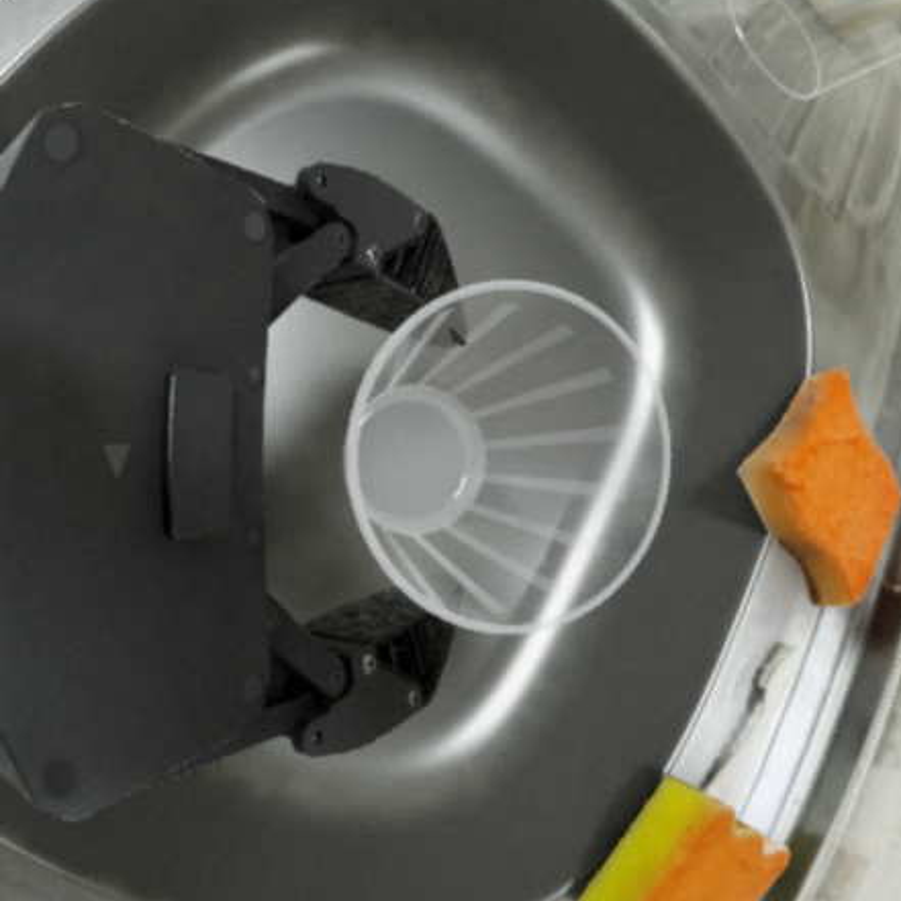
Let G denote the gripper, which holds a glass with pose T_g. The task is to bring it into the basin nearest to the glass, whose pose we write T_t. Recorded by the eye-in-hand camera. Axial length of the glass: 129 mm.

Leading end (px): (410, 459)
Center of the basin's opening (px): (348, 396)
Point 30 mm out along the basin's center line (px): (362, 387)
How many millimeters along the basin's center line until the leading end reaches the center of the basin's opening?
Unclear from nearly end-on: probably 0 to 26 mm. A look from the side would help.
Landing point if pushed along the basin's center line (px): (406, 460)
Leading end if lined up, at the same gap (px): (350, 395)
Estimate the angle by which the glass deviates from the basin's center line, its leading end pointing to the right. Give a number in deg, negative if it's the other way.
4
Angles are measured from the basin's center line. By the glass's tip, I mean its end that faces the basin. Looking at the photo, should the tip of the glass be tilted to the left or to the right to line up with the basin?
To the left.
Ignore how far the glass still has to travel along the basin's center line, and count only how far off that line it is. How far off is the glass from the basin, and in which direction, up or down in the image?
28.4 mm down
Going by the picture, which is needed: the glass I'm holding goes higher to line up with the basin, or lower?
higher
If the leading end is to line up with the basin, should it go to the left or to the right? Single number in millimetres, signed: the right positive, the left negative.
-28.2
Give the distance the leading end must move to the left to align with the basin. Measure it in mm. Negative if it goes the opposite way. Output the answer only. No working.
28.2
